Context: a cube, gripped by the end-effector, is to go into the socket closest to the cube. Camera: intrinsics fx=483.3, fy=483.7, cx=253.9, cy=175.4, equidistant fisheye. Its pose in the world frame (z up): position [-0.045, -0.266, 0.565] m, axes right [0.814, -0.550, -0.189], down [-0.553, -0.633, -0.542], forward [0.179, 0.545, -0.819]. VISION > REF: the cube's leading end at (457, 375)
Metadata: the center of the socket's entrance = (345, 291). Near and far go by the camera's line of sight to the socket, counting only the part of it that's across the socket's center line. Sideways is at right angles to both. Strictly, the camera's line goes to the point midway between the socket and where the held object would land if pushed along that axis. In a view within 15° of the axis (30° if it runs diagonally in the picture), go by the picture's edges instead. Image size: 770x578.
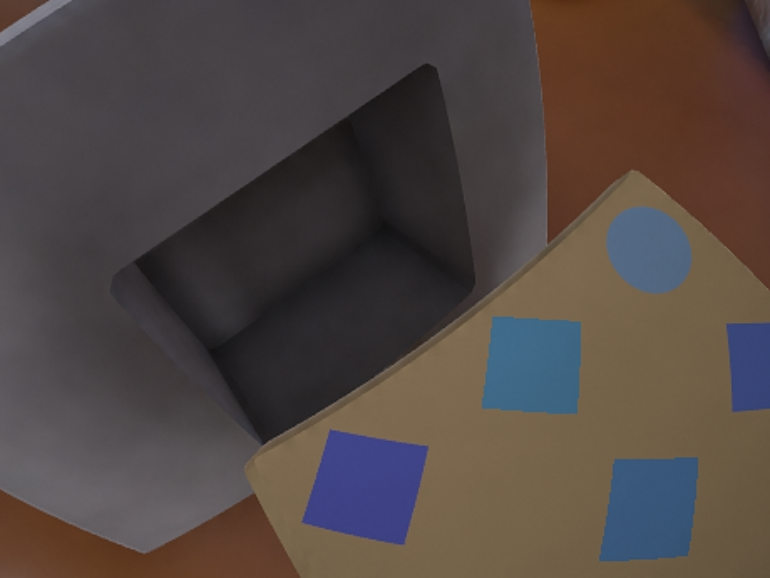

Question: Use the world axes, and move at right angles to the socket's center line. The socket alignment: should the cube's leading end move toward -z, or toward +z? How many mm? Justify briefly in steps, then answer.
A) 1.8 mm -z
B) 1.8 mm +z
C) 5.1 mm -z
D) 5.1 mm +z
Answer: Move toward the bottom of the picture ≈ 2.1 mm, along [-0.97, -0.11, -0.24]
Move further from the camera ≈ -6.4 mm, along [0.26, -0.39, -0.88]
z: 2.1 × -0.24 + -6.4 × -0.88 = 5.1 mm
=> D
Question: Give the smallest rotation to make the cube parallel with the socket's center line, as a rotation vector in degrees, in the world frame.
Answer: [-14, 2, 5]
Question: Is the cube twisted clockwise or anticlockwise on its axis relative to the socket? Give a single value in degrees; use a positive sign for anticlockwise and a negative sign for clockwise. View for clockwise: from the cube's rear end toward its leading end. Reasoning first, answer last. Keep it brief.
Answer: Across its leading end, its midline runs from (297, 478) to (582, 268)
Matched to the socket, that would run from (297, 478) to (582, 269)
So it's rolled about 1° anticlockwise
=> 1
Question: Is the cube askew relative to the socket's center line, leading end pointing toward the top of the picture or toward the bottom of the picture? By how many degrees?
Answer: up, 9°
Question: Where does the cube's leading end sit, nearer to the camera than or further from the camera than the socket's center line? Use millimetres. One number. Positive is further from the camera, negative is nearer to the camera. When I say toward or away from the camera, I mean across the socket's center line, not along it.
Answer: 6.4
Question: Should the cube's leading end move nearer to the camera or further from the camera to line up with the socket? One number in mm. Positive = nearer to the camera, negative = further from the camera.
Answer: 6.4
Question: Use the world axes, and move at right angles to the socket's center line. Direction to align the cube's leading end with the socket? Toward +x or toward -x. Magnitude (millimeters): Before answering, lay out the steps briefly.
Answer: Move toward the bottom of the picture ≈ 2.1 mm, along [-0.97, -0.11, -0.24]
Move further from the camera ≈ -6.4 mm, along [0.26, -0.39, -0.88]
x: 2.1 × -0.97 + -6.4 × 0.26 = -3.7 mm
=> -x, 3.7 mm
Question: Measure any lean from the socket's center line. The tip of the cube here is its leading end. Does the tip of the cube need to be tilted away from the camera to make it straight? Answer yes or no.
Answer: yes
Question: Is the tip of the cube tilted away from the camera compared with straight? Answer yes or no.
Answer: no
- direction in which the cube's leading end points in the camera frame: [-0.42, -0.58, 0.70]
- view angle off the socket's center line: 51°
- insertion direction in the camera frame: [-0.43, -0.36, 0.83]
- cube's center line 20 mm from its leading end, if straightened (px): (559, 465)
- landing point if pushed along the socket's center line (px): (371, 298)
